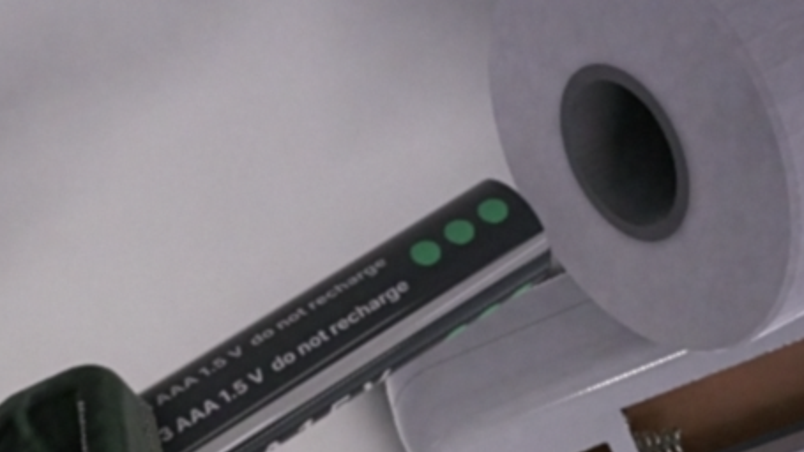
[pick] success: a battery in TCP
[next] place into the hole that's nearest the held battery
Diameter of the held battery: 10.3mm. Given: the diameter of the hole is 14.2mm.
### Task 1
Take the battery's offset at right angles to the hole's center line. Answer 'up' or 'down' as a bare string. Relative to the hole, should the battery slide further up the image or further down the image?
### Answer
up
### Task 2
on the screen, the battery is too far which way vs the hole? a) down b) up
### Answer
a
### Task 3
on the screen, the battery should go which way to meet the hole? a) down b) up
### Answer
b
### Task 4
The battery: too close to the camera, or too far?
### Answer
Too close
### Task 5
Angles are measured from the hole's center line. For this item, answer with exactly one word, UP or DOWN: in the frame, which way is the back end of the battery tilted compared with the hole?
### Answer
DOWN
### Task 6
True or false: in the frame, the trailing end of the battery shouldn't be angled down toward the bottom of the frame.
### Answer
True
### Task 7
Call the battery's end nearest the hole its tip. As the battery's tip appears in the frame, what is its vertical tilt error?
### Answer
Tip tilted up
